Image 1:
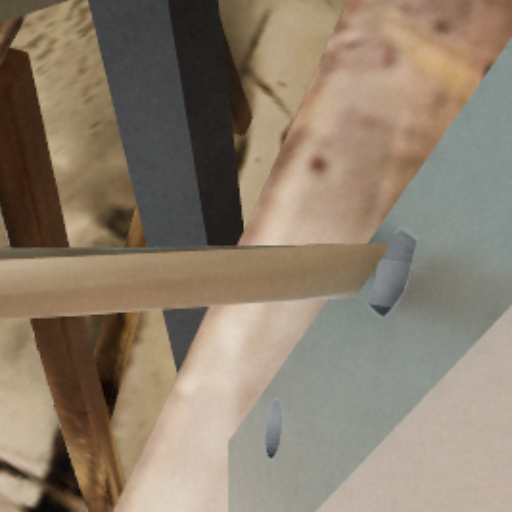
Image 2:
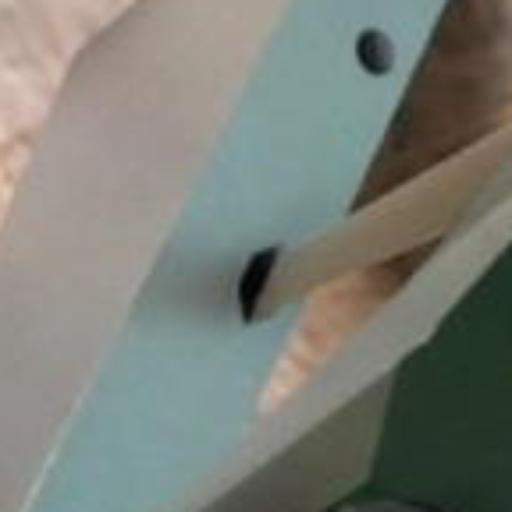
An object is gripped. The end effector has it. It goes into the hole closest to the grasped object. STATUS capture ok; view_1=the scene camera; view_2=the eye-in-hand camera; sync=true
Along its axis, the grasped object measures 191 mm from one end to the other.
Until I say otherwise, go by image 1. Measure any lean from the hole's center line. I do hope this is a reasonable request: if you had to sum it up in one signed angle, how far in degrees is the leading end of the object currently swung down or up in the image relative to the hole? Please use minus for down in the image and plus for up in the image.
+9°

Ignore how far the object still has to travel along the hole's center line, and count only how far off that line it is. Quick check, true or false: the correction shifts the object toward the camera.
False

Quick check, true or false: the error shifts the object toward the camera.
True

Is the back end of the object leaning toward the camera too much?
Yes
